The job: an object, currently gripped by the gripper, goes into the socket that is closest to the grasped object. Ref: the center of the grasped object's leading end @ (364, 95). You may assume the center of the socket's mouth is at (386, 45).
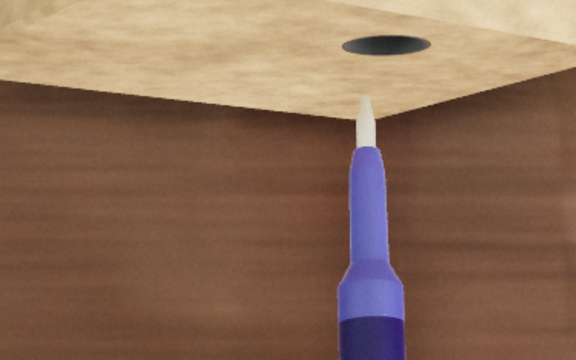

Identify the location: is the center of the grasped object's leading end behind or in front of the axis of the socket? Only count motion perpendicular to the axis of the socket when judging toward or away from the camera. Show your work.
Leading end at (364, 95), socket at (386, 45)
Gap along the axis ≈ 5.0 mm
Pushed straight in, it lands at (363, 39)
Its miss has a component of 7.3 px toward the viewer
Scale that way ≈ 2.69 px/mm
Offset = 7.3 / 2.69 = 2.7 mm
Final answer: In front
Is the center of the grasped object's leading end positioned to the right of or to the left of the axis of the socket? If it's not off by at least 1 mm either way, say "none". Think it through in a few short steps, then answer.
Leading end at (364, 95), socket at (386, 45)
Gap along the axis ≈ 5.0 mm
Pushed straight in, it lands at (363, 39)
Its miss has a component of 22.8 px to the left
Scale that way ≈ 11.38 px/mm
Offset = 22.8 / 11.38 = 2.0 mm
Final answer: Left
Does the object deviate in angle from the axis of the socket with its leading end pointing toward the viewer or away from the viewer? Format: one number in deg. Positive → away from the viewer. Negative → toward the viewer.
11
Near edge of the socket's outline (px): (386, 36)
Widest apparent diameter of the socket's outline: 80 px
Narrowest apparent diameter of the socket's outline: 19 px
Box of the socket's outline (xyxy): [346, 36, 426, 54]
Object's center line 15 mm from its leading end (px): (369, 264)
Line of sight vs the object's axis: 68°
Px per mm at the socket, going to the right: 11.2
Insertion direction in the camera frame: [-0.04, -0.98, 0.19]
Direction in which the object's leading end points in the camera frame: [-0.05, -0.93, 0.38]
